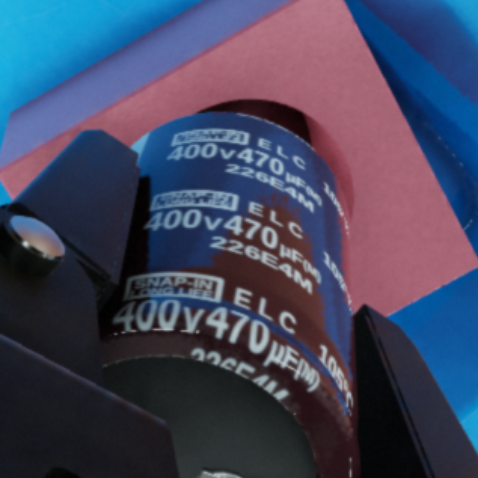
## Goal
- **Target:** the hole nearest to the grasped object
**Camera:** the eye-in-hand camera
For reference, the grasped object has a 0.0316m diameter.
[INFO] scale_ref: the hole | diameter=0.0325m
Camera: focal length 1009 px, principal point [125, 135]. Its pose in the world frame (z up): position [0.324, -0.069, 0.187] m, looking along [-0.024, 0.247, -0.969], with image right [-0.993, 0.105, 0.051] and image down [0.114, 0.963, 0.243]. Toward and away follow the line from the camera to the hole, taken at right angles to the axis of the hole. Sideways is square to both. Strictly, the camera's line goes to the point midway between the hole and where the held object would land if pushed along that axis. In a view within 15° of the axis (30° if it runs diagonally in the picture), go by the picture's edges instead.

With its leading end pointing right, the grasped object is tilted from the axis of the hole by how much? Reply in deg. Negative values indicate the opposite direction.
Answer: 16.1
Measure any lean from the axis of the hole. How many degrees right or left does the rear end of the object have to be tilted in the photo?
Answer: 16.1° right.
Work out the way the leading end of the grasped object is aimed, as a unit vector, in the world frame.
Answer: [-0.24, -0.14, -0.96]
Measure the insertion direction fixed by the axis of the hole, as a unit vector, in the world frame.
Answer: [0.00, 0.00, -1.00]
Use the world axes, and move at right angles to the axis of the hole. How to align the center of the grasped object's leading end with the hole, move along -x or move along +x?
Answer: -x
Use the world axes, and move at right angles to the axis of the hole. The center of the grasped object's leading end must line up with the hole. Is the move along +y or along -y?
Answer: +y
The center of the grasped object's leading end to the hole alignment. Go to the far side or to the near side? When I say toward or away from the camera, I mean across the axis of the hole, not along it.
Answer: Far side
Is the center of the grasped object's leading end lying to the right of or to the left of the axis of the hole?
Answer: Left
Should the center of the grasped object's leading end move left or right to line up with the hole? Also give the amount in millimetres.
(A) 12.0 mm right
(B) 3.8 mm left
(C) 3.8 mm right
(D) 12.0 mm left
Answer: C
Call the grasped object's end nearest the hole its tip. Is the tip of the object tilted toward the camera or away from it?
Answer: toward
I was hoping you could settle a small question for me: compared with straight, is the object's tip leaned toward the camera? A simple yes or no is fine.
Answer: Yes
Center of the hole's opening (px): [246, 205]
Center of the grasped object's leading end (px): [224, 222]
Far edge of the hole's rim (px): [290, 295]
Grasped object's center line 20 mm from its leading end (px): [207, 307]
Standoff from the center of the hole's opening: 19.5 mm
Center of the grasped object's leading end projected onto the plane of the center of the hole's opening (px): [204, 178]
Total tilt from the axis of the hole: 16.4°
